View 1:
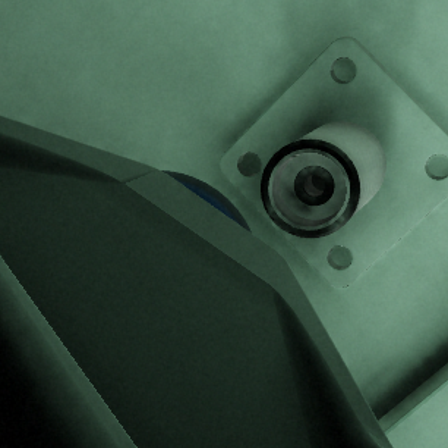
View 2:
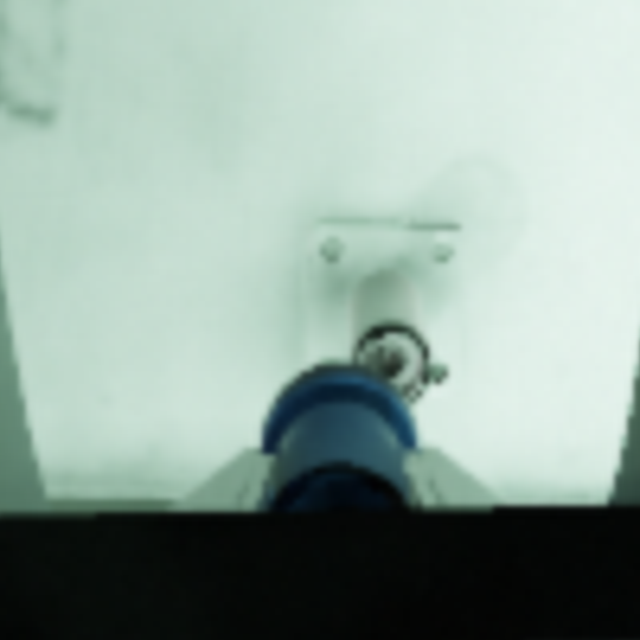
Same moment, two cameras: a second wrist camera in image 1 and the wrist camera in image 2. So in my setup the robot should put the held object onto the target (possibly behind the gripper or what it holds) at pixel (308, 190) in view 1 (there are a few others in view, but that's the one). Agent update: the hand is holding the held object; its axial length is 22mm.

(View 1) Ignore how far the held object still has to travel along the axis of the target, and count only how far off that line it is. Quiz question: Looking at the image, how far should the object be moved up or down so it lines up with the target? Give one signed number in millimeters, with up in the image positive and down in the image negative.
+3 mm

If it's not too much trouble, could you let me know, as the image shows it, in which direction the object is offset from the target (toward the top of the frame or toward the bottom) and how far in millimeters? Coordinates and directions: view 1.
Toward the bottom of the frame, 3 mm

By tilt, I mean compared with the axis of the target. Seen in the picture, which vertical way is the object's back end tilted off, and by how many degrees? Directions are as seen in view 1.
Down, 5°

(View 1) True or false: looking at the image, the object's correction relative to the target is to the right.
True

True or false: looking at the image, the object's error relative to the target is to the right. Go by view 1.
False

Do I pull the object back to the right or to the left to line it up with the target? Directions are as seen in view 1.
right

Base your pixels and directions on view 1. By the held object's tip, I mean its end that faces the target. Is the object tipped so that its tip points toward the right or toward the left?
Its tip points toward the left.

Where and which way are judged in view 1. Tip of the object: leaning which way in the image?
Left

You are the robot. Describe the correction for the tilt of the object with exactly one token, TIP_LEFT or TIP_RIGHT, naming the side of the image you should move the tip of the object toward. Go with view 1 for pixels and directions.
TIP_RIGHT
